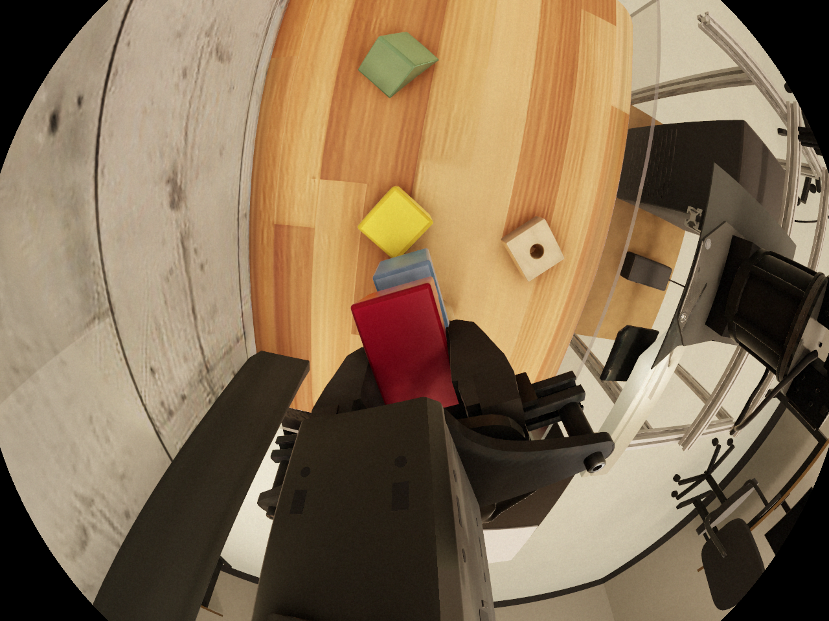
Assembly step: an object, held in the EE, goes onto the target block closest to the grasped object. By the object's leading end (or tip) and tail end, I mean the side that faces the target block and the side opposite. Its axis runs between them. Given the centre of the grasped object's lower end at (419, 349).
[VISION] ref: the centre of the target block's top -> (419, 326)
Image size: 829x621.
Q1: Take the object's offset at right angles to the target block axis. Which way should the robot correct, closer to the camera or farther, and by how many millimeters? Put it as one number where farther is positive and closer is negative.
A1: -5 mm
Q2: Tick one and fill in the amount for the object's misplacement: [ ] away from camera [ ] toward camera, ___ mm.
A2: Away from camera, 5 mm
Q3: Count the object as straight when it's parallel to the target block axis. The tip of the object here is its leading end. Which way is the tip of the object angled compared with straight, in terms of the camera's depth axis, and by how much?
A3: Away from the camera, 12°
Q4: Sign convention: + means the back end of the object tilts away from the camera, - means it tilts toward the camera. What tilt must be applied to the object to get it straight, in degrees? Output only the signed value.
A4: +12
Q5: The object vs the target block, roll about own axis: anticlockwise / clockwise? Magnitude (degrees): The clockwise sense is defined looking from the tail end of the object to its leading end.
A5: 0°
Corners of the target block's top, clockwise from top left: (370, 277), (430, 260), (460, 368), (409, 380)
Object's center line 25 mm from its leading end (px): (414, 371)
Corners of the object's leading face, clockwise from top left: (368, 293), (432, 275), (466, 398), (408, 411)
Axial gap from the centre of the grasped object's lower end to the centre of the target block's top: 12 mm
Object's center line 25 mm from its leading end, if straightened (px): (420, 383)
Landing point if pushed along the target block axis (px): (419, 335)
